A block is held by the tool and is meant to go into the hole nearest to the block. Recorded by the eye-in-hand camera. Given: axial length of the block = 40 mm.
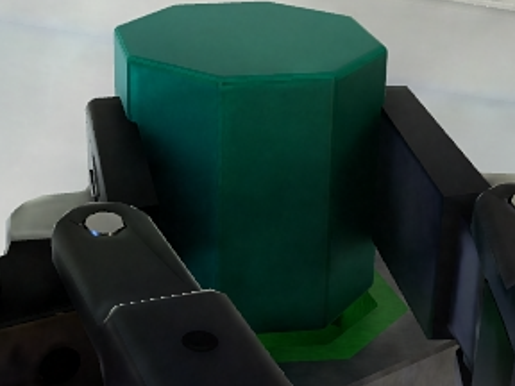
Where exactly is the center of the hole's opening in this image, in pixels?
(239, 287)

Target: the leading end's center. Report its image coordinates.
(240, 272)

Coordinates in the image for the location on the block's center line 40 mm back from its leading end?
(246, 34)

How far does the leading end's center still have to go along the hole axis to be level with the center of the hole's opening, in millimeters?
1.9 mm

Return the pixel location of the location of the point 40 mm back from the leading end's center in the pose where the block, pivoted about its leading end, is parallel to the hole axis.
(248, 27)

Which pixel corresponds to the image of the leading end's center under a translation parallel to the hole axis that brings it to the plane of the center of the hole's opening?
(240, 282)

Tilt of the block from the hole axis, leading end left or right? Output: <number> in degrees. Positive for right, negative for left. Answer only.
0

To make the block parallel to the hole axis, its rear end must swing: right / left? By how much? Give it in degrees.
0 deg

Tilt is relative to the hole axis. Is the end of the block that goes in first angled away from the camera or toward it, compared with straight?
away

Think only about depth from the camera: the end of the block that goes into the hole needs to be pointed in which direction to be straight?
Toward the camera

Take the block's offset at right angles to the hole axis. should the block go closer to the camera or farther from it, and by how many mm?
closer to the camera, 1.7 mm

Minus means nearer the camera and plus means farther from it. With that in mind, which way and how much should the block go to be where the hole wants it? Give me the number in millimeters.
-1.7 mm
